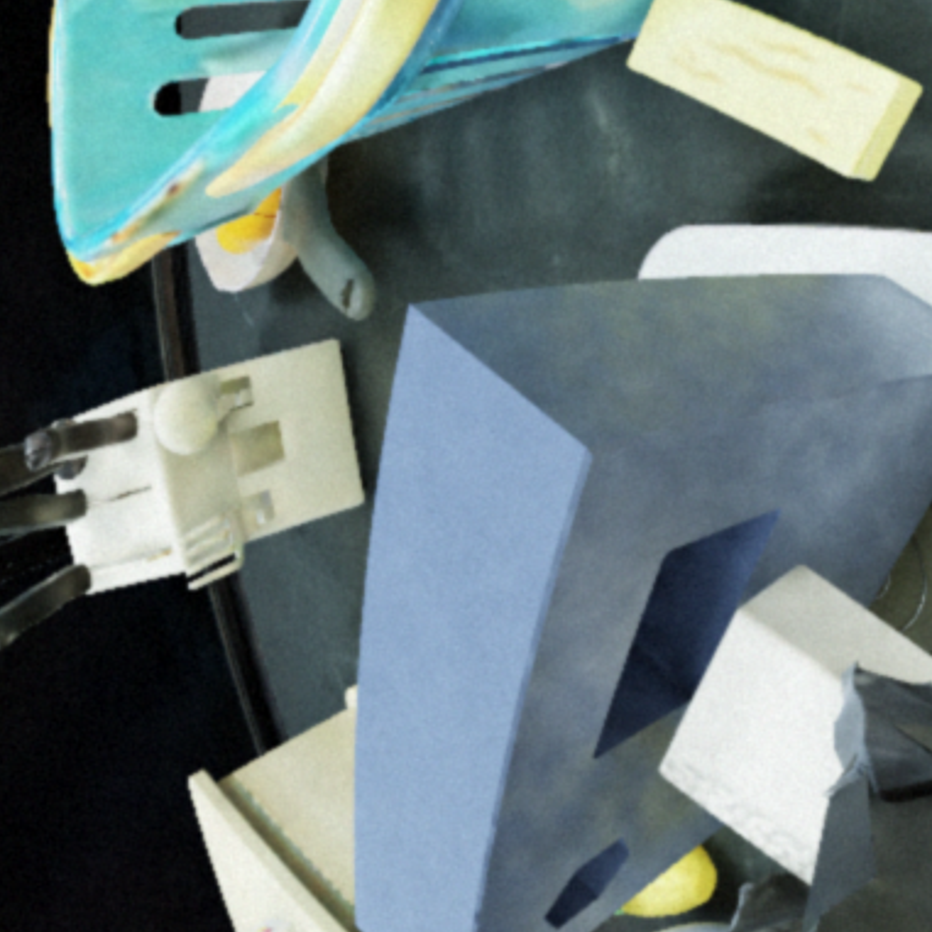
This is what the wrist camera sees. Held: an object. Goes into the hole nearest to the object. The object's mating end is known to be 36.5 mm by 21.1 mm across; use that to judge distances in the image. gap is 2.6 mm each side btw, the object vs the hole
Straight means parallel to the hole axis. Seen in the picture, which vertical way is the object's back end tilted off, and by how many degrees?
Up, 4°
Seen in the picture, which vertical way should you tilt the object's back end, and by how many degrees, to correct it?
Down, 4°
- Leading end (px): (725, 668)
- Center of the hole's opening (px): (682, 636)
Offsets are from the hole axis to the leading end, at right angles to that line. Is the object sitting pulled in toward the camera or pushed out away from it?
Pushed out away from the camera, 10 mm.
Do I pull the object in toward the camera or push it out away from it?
Pull it in toward the camera, 10 mm.
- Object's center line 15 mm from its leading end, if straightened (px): (794, 727)
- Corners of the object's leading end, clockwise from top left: (735, 607), (801, 559), (718, 715), (654, 773)
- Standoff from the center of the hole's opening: 5 mm
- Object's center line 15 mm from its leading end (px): (800, 723)
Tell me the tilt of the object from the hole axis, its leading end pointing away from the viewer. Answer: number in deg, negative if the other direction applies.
-7
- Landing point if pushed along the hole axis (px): (702, 648)
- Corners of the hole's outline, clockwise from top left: (665, 552), (783, 506), (696, 696), (591, 761)
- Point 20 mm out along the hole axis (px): (779, 719)
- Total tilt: 8°
